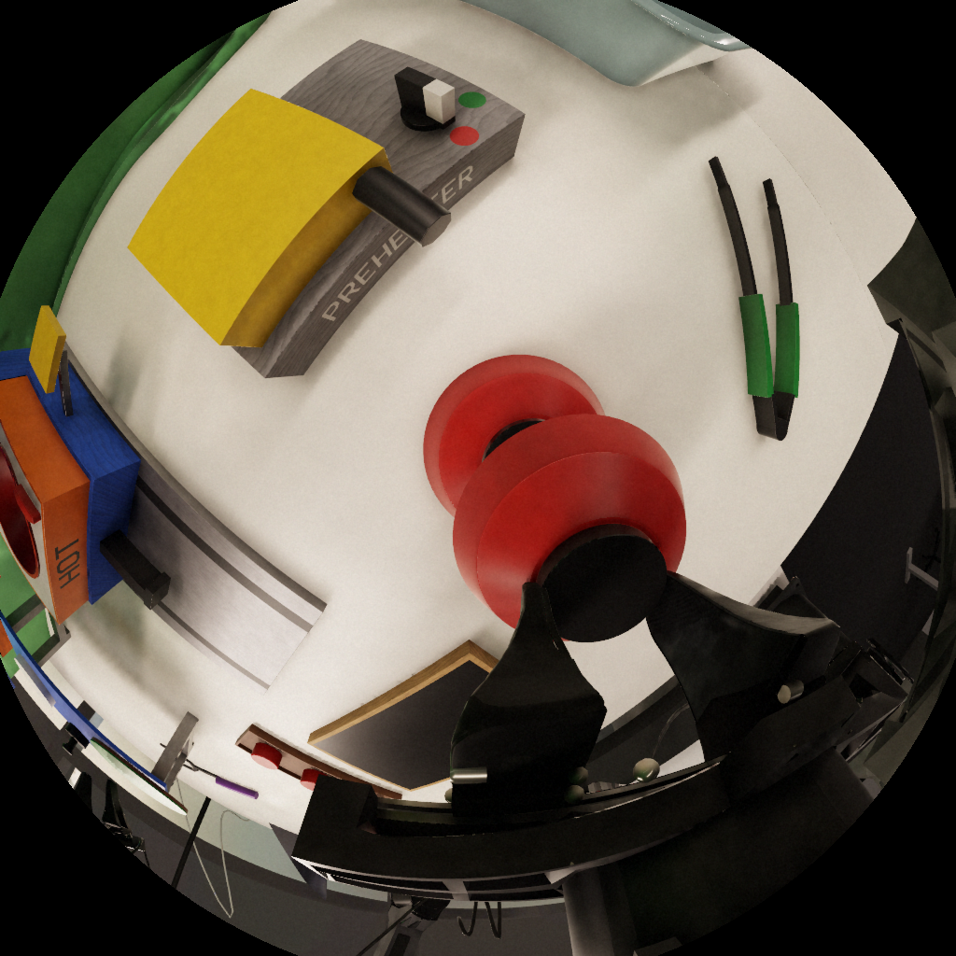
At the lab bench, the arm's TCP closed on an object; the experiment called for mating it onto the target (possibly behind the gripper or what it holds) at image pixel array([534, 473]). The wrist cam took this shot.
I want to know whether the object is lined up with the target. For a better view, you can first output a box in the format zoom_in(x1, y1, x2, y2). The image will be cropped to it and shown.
zoom_in(370, 390, 750, 770)
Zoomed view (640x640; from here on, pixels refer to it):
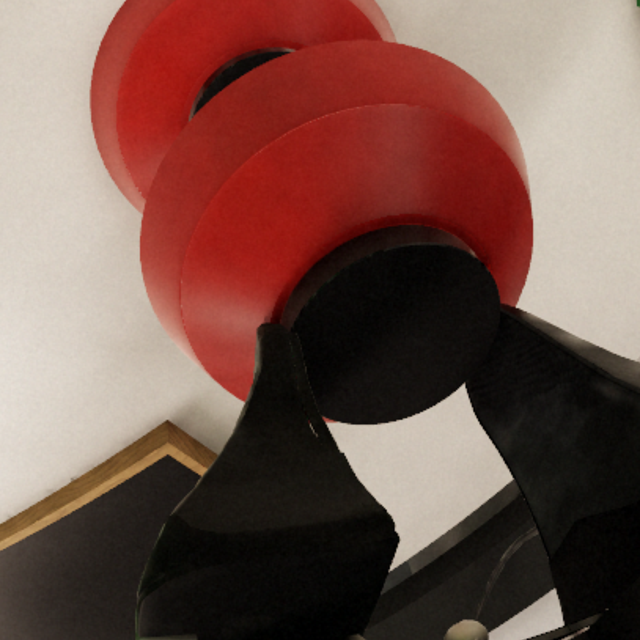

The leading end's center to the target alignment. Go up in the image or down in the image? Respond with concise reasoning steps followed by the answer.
Leading end at (349, 248), target at (277, 139)
Gap along the axis ≈ 16.3 mm
Pushed straight on, it lands at (332, 222)
Its miss has a component of 84.7 px down in the image
Scale that way ≈ 3.5 px/mm
Offset = 84.7 / 3.5 = 24.2 mm
=> Up

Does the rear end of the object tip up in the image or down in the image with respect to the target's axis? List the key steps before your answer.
Leading end at (349, 248)
30 mm back along its center line: (384, 316)
If it were straight, that would be at (389, 311)
The difference has a component of 4.4 px down in the image
At about 4.01 px/mm, that's 4.4 / 4.01 = 1.1 mm
Its rear end leans asin(1.1 / 30) = 2° that way, so its leading end points up in the image
=> Down

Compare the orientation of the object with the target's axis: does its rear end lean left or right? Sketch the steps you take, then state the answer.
Leading end at (349, 248)
30 mm back along its center line: (384, 316)
If it were straight, that would be at (389, 311)
The difference has a component of 4.5 px left
At about 4.35 px/mm, that's 4.5 / 4.35 = 1.0 mm
Its rear end leans asin(1.0 / 30) = 2° that way, so its leading end points right
=> Left
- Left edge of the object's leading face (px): (139, 251)
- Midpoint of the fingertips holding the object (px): (381, 349)
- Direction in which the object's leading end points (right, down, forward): [-0.01, -0.33, 0.94]
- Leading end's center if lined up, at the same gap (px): (290, 159)
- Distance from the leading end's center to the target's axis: 29.6 mm
